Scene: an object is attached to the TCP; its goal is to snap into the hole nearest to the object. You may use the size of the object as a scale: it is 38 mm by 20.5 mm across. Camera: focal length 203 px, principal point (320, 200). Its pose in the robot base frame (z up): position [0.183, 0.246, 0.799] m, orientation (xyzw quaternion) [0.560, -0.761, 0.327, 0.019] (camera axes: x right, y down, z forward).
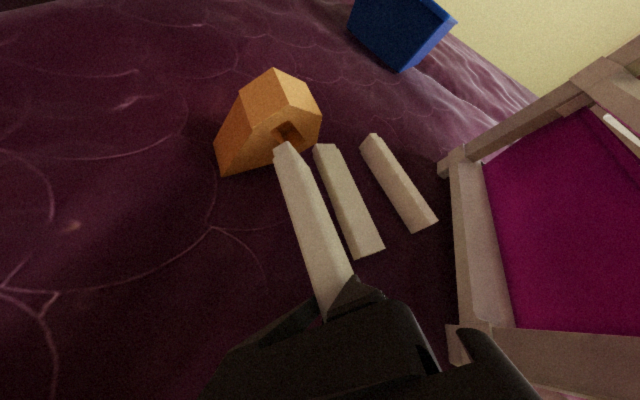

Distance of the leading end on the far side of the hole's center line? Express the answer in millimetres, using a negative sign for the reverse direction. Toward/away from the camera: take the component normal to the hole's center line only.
-6.9
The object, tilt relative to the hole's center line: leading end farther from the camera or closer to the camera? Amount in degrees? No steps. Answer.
7.4° farther
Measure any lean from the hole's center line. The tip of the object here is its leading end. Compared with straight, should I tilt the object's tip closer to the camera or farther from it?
Closer to the camera.
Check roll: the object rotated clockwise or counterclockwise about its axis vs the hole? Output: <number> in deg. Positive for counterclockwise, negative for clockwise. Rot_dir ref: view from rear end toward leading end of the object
-1.1
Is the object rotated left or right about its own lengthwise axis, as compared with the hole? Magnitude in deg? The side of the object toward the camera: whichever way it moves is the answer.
1.1° right
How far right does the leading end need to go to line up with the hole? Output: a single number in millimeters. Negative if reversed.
6.3
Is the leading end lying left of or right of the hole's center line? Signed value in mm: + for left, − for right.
6.3
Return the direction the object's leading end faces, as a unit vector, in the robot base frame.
[0.99, -0.08, -0.10]
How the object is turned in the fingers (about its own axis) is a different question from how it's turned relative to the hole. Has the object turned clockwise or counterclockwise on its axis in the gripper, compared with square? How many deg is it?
1.4° clockwise
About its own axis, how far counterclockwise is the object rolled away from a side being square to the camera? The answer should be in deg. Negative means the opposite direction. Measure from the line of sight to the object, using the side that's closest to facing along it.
15.4
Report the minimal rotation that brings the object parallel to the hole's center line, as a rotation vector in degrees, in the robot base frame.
[0, -6, 5]
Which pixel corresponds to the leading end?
(289, 155)
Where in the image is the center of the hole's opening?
(288, 137)
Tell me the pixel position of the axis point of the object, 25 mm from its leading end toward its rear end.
(297, 176)
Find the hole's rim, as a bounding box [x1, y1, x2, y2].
[268, 119, 306, 151]
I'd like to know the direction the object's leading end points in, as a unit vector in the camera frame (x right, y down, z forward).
[-0.34, -0.82, 0.46]
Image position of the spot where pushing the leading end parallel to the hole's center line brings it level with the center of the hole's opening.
(280, 134)
